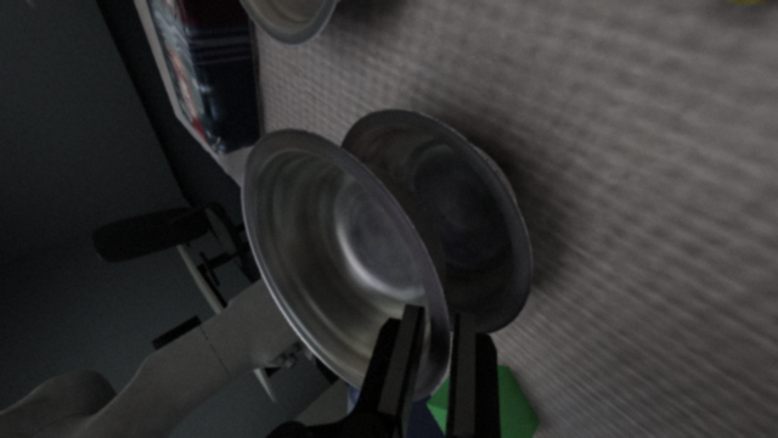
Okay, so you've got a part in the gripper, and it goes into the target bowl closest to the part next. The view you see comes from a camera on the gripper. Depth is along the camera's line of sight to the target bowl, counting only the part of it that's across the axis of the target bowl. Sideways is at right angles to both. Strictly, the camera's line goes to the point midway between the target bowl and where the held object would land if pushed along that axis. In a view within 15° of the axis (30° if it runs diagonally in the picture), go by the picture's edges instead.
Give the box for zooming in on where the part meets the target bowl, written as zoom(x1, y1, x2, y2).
zoom(220, 0, 650, 430)
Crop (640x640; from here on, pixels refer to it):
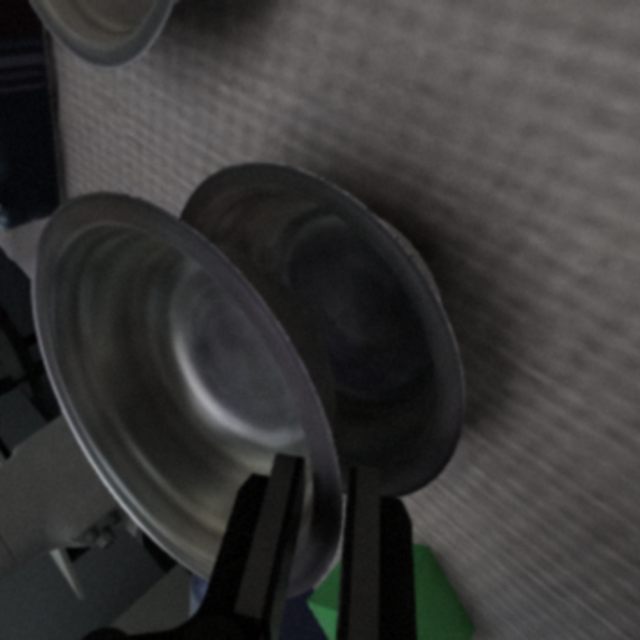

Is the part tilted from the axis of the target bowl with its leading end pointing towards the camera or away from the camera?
away

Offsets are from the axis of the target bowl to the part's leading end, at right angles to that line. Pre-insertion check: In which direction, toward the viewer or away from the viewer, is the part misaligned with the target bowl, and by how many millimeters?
Away from the viewer, 9 mm

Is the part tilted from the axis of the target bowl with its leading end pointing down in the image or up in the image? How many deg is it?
down, 1 deg
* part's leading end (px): x=244, y=354
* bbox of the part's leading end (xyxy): [178, 262, 325, 438]
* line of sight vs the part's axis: 49 deg
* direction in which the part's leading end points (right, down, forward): [0.63, -0.36, 0.69]
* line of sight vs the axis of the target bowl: 53 deg
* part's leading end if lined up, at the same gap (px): x=264, y=360
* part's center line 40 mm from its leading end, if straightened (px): x=157, y=411
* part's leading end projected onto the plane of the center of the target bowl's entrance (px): x=264, y=341
